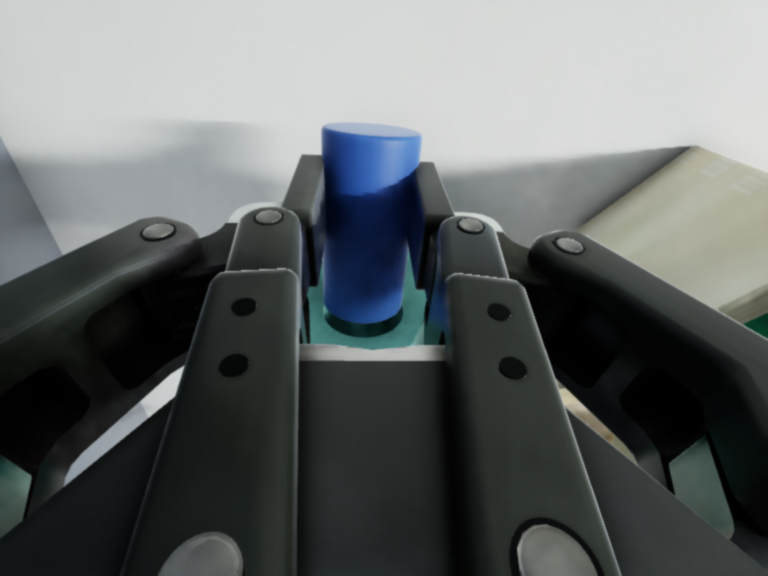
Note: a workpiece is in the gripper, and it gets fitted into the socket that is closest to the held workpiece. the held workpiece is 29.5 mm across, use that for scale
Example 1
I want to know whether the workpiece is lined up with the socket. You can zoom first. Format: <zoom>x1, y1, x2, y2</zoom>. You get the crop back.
<zoom>210, 80, 500, 370</zoom>
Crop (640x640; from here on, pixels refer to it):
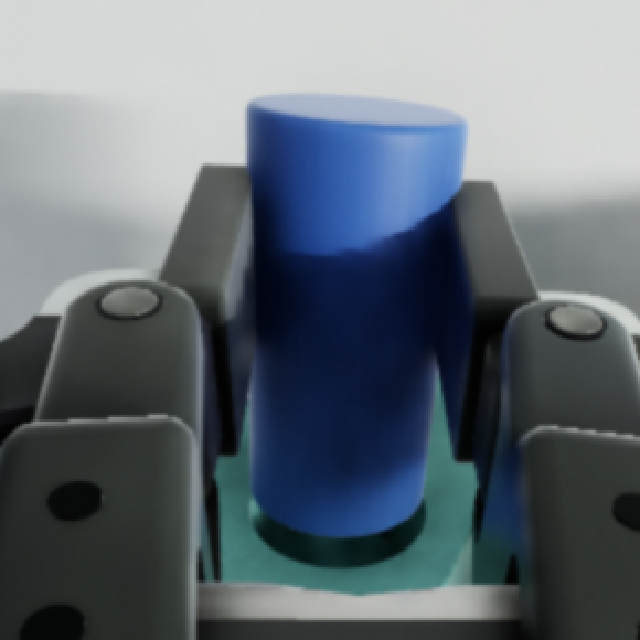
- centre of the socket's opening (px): (338, 507)
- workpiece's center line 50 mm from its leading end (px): (354, 186)
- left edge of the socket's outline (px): (249, 504)
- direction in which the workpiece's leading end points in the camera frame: [-0.08, 0.85, 0.51]
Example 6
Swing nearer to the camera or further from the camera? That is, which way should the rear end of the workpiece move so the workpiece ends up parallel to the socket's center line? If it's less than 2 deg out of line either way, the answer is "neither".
nearer
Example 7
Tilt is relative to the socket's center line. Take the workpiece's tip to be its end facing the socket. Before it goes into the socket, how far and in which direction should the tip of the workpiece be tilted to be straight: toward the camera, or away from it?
5° away from the camera
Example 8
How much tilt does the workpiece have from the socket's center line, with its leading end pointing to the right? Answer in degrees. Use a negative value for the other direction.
-1
